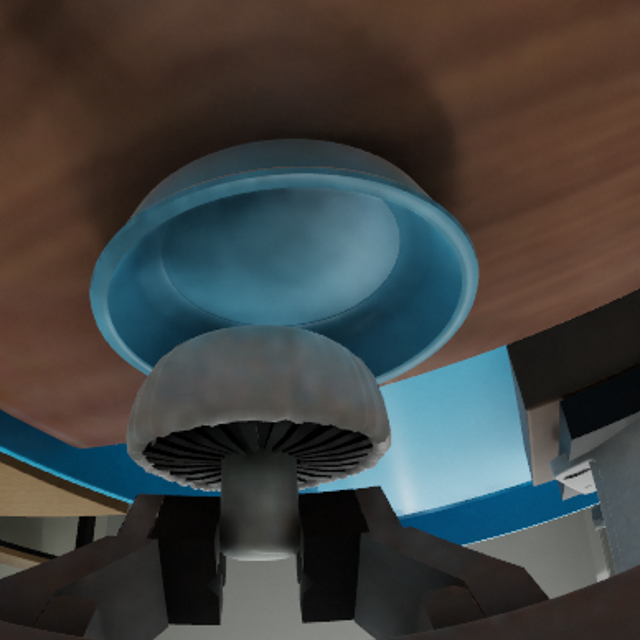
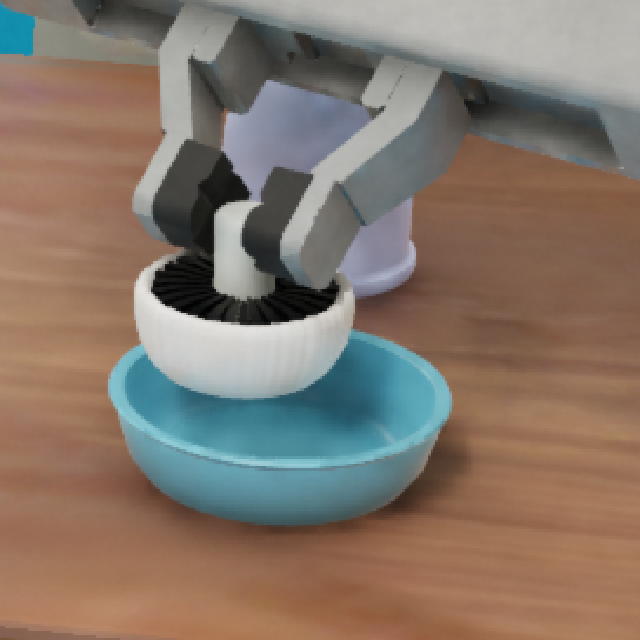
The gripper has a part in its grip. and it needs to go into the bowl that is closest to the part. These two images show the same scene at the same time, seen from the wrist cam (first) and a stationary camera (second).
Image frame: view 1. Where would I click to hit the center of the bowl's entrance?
(287, 325)
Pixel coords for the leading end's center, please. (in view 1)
(257, 369)
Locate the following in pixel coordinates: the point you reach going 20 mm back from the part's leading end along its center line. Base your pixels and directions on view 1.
(259, 469)
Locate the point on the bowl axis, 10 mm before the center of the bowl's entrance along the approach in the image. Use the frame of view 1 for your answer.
(290, 372)
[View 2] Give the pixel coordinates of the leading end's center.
(240, 367)
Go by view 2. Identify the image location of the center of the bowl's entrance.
(280, 387)
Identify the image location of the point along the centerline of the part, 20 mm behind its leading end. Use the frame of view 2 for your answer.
(244, 279)
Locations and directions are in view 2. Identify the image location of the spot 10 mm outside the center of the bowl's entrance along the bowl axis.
(282, 344)
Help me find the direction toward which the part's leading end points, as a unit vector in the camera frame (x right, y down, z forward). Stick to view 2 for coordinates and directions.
[-0.02, 0.90, 0.44]
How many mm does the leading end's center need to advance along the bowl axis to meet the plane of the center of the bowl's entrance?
5.5 mm
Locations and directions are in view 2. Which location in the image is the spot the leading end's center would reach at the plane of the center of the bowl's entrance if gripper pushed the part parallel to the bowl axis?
(239, 390)
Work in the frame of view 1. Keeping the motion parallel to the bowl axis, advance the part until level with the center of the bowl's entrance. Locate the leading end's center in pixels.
(257, 345)
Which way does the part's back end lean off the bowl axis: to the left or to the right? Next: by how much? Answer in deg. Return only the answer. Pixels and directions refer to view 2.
0 deg
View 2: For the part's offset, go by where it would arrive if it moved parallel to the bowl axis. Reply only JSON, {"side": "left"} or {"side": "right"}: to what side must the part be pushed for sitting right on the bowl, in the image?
{"side": "right"}
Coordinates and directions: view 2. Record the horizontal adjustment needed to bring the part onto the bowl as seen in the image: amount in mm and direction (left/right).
8.6 mm right
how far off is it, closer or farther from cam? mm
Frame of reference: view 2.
closer, 2.7 mm
